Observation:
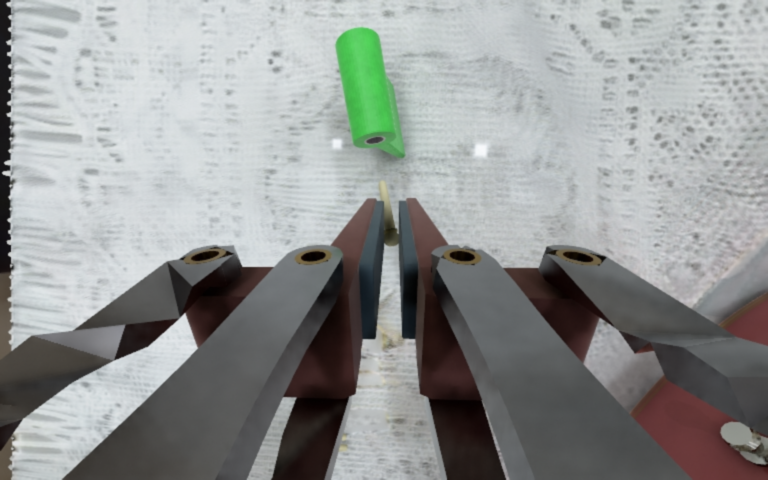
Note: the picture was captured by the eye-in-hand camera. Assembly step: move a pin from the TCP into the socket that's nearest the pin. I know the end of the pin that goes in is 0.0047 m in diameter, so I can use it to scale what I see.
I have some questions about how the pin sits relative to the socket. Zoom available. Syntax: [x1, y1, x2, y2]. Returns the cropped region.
[300, 110, 460, 270]
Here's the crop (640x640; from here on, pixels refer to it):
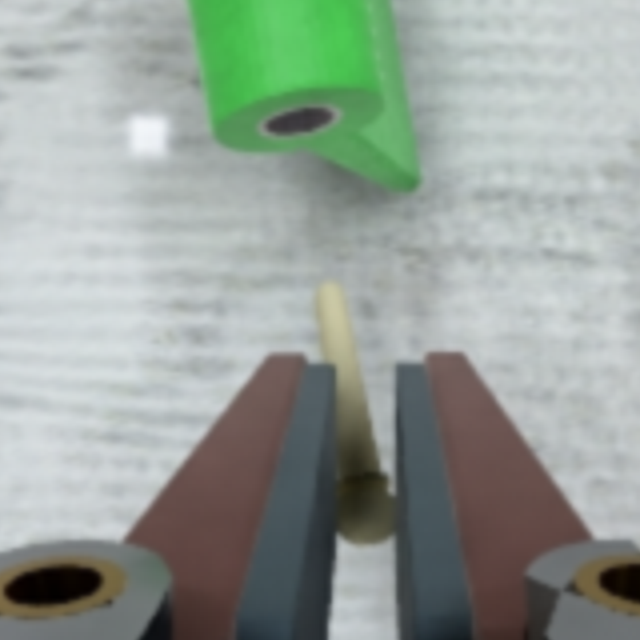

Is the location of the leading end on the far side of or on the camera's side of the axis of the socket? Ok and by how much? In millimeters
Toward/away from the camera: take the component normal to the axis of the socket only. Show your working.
Leading end at (328,285), socket at (299,121)
Gap along the axis ≈ 19.1 mm
Pushed straight in, it lands at (297,116)
Its miss has a component of 5.5 px towards the camera
Scale that way ≈ 2.97 px/mm
Offset = 5.5 / 2.97 = 1.9 mm
Final answer: 1.9 mm to the camera's side

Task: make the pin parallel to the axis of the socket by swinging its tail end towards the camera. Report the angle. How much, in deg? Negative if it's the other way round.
-13

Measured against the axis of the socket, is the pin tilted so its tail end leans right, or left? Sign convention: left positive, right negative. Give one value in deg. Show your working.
Leading end at (328,285)
30 mm back along its center line: (371,543)
If it were straight, that would be at (374,545)
The difference has a component of 2.7 px left
At about 8.97 px/mm, that's 2.7 / 8.97 = 0.3 mm
Its tail end leans asin(0.3 / 30) = 1° that way, so its leading end points right
Final answer: 1

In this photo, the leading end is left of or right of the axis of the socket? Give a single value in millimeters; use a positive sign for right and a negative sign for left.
-0.1

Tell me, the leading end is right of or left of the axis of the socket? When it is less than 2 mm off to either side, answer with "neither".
neither
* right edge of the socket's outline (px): (335,115)
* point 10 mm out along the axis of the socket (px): (315,209)
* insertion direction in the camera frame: [-0.18, -0.98, -0.05]
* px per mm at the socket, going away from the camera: 2.9
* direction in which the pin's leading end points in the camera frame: [-0.16, -0.97, 0.18]
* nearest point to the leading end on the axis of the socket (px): (329,288)
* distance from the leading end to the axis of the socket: 1.8 mm
